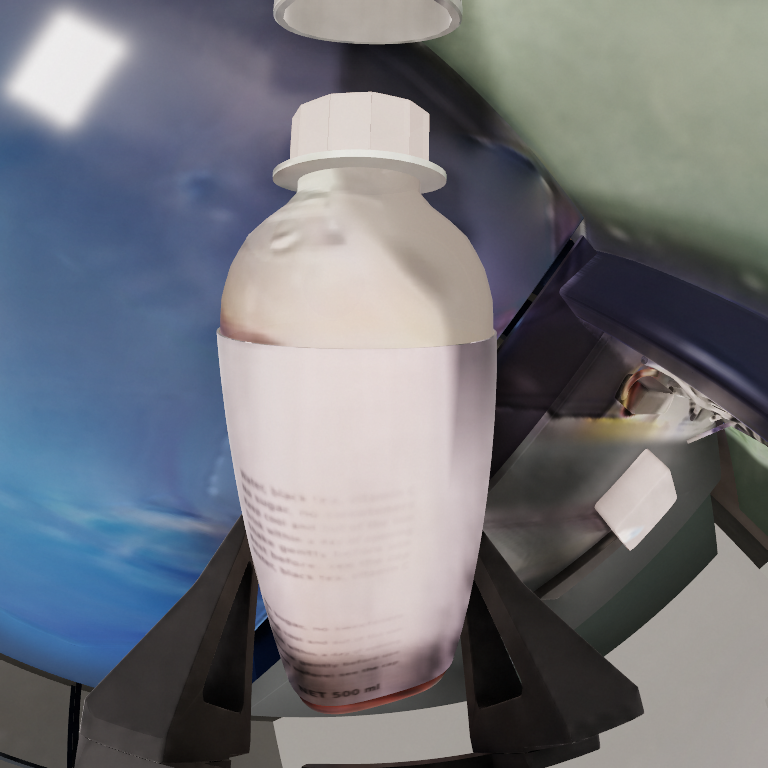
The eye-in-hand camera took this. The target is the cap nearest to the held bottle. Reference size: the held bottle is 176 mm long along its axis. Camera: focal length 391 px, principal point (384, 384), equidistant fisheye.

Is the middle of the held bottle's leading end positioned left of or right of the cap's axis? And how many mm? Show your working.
Leading end at (361, 120), cap at (367, 18)
Gap along the axis ≈ 22.5 mm
Pushed straight in, it lands at (365, 38)
Its miss has a component of 1.5 px left
Scale that way ≈ 4.48 px/mm
Offset = 1.5 / 4.48 = 0.3 mm
Answer: 0.3 mm left
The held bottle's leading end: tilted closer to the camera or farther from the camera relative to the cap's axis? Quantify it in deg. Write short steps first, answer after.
If it were straight, the held bottle would be seen about 82° from end-on
It's seen about 67° from end-on
Its tail end leans 82 - 67 = 15° closer to the camera, so its leading end points farther from the camera
Answer: 15° farther
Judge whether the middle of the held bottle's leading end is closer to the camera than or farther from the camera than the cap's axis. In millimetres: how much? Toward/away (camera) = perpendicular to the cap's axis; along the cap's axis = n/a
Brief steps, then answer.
Leading end at (361, 120), cap at (367, 18)
Gap along the axis ≈ 22.5 mm
Pushed straight in, it lands at (365, 38)
Its miss has a component of 19.8 px farther from the camera
Scale that way ≈ 1.4 px/mm
Offset = 19.8 / 1.4 = 14.1 mm
Answer: 14.1 mm farther
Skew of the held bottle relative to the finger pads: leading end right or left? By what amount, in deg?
1° left
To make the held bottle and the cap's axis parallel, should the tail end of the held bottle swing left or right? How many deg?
0°
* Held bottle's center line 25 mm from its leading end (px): (358, 216)
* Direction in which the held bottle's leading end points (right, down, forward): [0.02, -0.96, -0.28]
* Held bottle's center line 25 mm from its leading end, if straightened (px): (358, 216)
